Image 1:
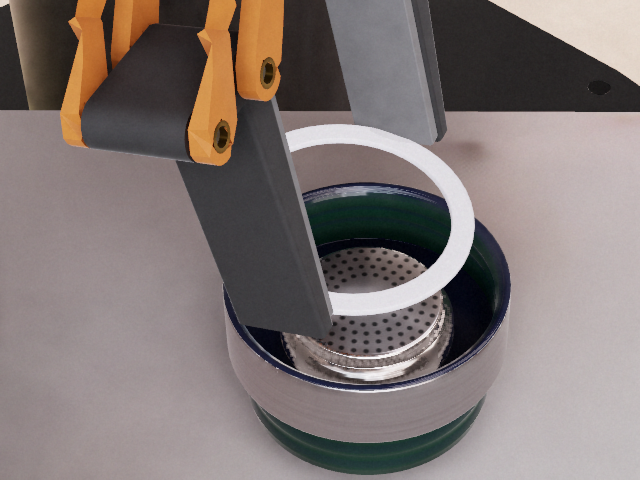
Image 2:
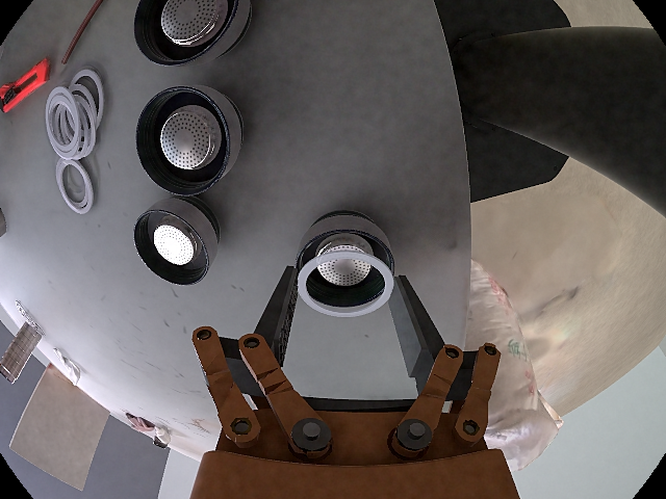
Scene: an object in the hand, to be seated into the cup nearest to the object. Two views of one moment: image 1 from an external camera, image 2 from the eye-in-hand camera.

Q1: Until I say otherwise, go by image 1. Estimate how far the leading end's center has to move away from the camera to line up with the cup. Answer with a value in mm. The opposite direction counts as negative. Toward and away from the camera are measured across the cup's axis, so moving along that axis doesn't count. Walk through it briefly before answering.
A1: Image 1: leading end at [346, 218], cup at [366, 279]
Image 2: leading end at [345, 286], cup at [344, 273]
Let g be the gap along the axis, d the offset away from image 1's camera, and s the offset to the right in image 1
s ≈ -4.5 mm
In image 1 it looks 14.1 mm out along the axis: 0.69 g + 0.72 d + 0.01 s = 14.1
In image 2 it looks 0.1 mm across the axis (right is positive): 0.96 d + 0.27 s = 0.1
Solving: g = 19.1 mm, d = 1.4 mm
Answer: -1.4
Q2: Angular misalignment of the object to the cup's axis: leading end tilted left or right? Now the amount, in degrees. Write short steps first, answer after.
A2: Leading end at [346, 218]
10 mm back along its center line: [349, 187]
If it were straight, that would be at [345, 186]
The difference has a component of 3.6 px right
At about 4.45 px/mm, that's 3.6 / 4.45 = 0.8 mm
Its tail end leans asin(0.8 / 10) = 5° that way, so its leading end points left
Answer: Left, 5°
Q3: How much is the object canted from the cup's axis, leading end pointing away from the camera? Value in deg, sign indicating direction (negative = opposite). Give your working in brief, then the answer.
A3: If it were straight, the object would be seen about 46° from end-on
It's seen about 43° from end-on
Its tail end leans 46 - 43 = 3° closer to the camera, so its leading end points farther from the camera
Answer: 3
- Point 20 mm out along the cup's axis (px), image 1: [366, 218]
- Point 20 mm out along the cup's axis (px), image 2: [345, 293]
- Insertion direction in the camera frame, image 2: [0.02, -0.56, 0.83]
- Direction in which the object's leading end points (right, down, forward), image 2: [0.03, -0.64, 0.77]
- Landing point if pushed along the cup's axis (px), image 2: [344, 267]
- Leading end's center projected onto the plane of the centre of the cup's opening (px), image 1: [347, 275]
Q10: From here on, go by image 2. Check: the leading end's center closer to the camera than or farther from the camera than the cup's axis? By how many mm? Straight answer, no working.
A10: Closer, 4.7 mm
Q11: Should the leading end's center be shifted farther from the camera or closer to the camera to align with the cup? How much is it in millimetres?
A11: Farther, 4.7 mm
